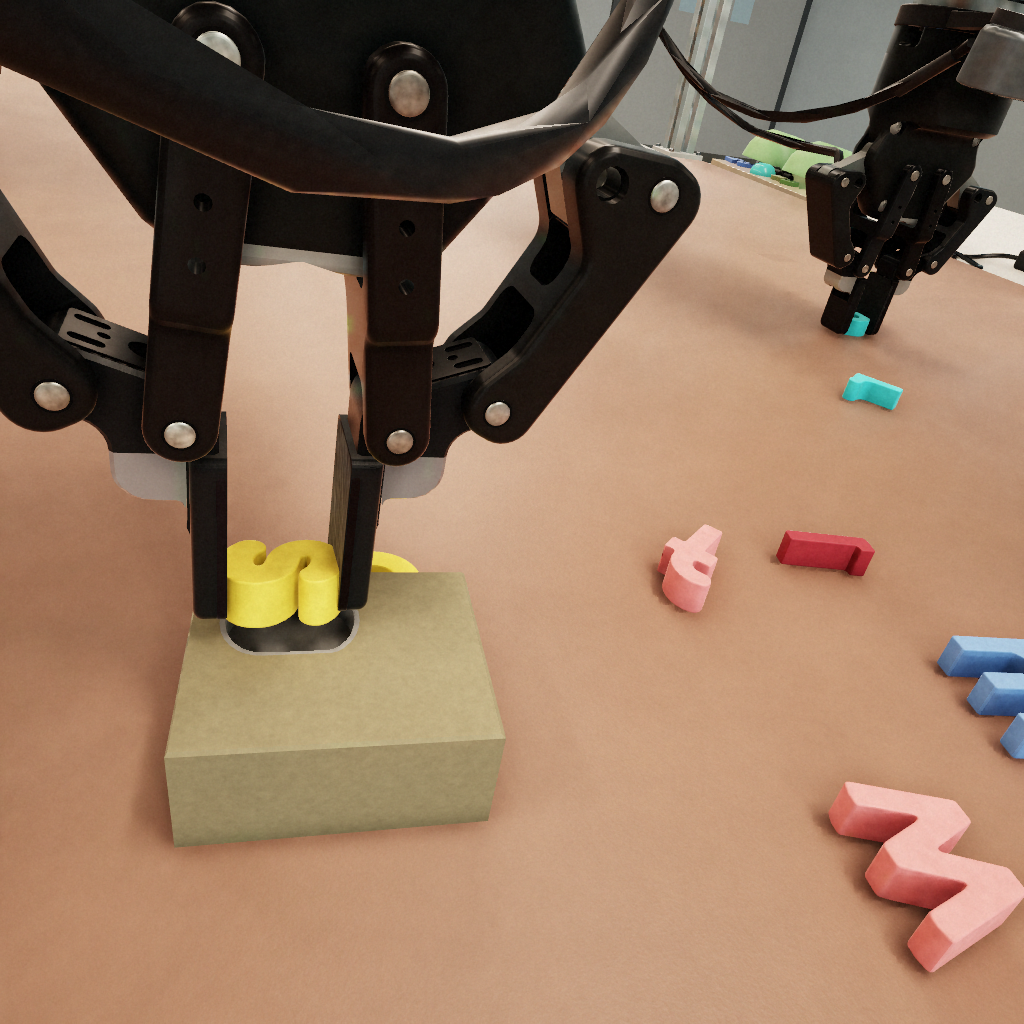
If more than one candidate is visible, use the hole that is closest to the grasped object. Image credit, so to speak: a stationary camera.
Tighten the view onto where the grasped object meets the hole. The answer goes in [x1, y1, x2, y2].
[160, 490, 420, 750]
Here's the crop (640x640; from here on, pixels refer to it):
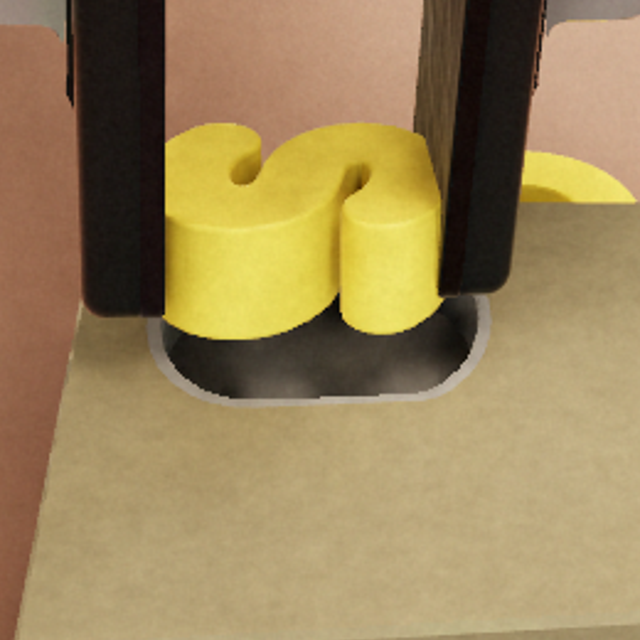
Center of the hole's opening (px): (322, 316)
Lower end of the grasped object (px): (301, 279)
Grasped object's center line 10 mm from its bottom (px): (300, 179)
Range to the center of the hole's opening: 17.8 cm
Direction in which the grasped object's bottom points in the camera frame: [-0.11, 0.91, 0.40]
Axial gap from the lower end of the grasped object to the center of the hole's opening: 2.6 mm
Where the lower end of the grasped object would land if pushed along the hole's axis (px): (301, 302)
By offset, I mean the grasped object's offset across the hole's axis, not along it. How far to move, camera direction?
2.0 mm toward the camera.
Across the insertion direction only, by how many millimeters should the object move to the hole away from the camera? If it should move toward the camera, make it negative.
-2.0 mm
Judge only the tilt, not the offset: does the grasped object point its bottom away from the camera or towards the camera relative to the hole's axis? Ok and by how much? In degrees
Towards, 8°
